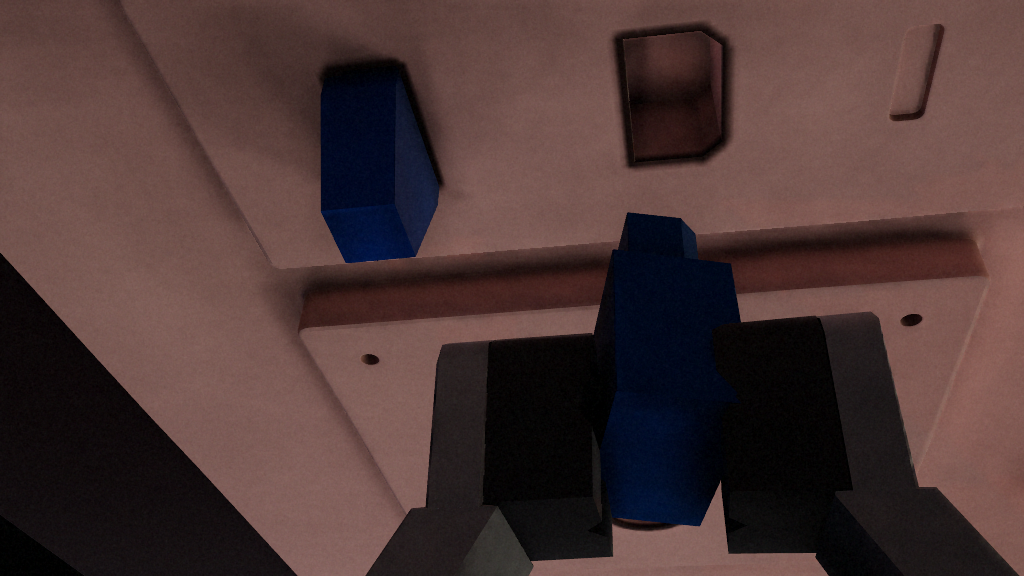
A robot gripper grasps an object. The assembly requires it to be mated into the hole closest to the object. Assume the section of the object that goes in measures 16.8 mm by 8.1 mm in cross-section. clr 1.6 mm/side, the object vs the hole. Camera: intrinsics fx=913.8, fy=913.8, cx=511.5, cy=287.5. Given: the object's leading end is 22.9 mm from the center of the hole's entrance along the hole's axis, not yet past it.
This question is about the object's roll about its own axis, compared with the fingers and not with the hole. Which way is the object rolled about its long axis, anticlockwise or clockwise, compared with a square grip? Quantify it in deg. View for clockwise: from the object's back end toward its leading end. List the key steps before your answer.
Across its leading end, its midline runs from [613, 266] to [683, 274]
Square in the fingers, that would run from [613, 273] to [683, 267]
So it's rolled about 15° clockwise
Answer: 15 degrees clockwise
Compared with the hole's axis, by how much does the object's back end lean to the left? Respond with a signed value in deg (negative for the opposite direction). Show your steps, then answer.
Leading end at [648, 270]
20 mm back along its center line: [656, 415]
If it were straight, that would be at [661, 425]
The difference has a component of 3.1 px to the left
At about 10.26 px/mm, that's 3.1 / 10.26 = 0.3 mm
Its back end leans asin(0.3 / 20) = 1° that way, so its leading end points to the right
Answer: 1
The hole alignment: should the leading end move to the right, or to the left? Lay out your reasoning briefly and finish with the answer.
Leading end at [648, 270], hole at [675, 101]
Gap along the axis ≈ 22.9 mm
Pushed straight in, it lands at [636, 132]
Its miss has a component of 41.5 px to the left
Scale that way ≈ 8.06 px/mm
Offset = 41.5 / 8.06 = 5.1 mm
Answer: right
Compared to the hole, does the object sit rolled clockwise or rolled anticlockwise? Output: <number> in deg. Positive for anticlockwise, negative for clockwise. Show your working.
Across its leading end, its midline runs from [613, 266] to [683, 274]
Matched to the hole, that would run from [613, 272] to [683, 267]
So it's rolled about 15° clockwise
Answer: -15
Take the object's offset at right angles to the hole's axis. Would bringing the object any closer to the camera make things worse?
No
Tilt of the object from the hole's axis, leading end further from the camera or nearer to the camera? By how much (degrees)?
5 degrees further
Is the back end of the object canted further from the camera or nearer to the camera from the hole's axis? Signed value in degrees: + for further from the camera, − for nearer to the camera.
-5
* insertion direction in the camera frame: [0.03, -0.78, 0.62]
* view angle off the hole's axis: 41 degrees
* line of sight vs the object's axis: 45 degrees
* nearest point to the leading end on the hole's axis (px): [692, 240]
